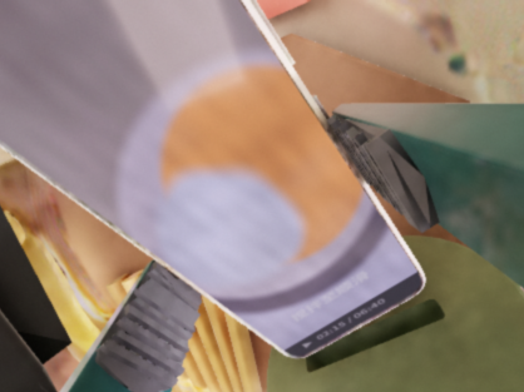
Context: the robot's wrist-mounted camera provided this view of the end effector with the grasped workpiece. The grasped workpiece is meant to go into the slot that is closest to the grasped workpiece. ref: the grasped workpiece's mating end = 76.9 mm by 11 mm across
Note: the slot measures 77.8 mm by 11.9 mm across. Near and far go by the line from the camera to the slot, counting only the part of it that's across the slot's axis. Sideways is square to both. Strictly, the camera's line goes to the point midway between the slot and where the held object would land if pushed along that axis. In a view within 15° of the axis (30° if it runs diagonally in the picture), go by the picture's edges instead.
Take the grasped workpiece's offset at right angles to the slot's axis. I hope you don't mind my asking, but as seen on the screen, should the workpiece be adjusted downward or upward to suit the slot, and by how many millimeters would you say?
Downward, 2.4 mm
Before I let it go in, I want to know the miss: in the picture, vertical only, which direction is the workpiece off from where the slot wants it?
Up
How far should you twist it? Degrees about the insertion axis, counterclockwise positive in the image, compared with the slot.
-7
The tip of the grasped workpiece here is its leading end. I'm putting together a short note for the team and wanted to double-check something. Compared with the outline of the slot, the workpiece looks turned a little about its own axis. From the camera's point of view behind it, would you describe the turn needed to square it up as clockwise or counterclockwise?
Clockwise
